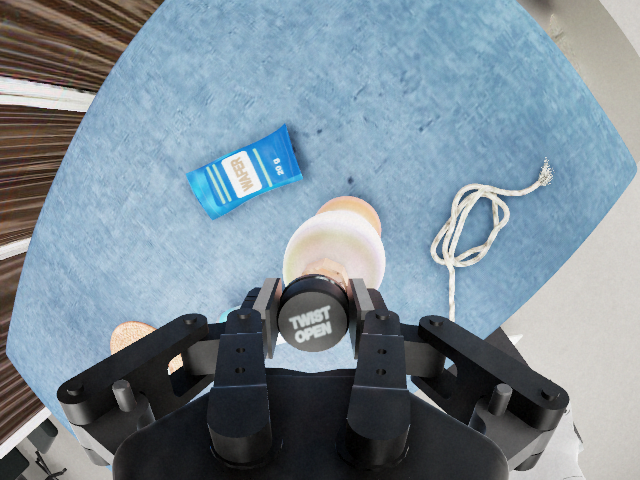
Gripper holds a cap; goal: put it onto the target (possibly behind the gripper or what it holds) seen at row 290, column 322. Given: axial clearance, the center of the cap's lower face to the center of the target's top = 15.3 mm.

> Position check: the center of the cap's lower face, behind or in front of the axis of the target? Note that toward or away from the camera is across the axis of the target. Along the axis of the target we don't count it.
Behind

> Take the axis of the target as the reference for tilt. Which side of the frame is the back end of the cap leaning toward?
Right

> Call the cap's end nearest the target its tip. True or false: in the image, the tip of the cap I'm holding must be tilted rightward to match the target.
True

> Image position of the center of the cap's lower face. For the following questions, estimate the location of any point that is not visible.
(314, 306)

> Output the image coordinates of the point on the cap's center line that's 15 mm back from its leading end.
(313, 321)

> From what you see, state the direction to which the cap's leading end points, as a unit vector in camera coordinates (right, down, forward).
[0.00, -0.24, 0.97]

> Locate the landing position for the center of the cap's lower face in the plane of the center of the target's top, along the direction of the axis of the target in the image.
(318, 294)

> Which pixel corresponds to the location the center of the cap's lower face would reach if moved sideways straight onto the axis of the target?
(318, 302)

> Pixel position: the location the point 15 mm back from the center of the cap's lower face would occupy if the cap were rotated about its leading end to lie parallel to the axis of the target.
(309, 321)
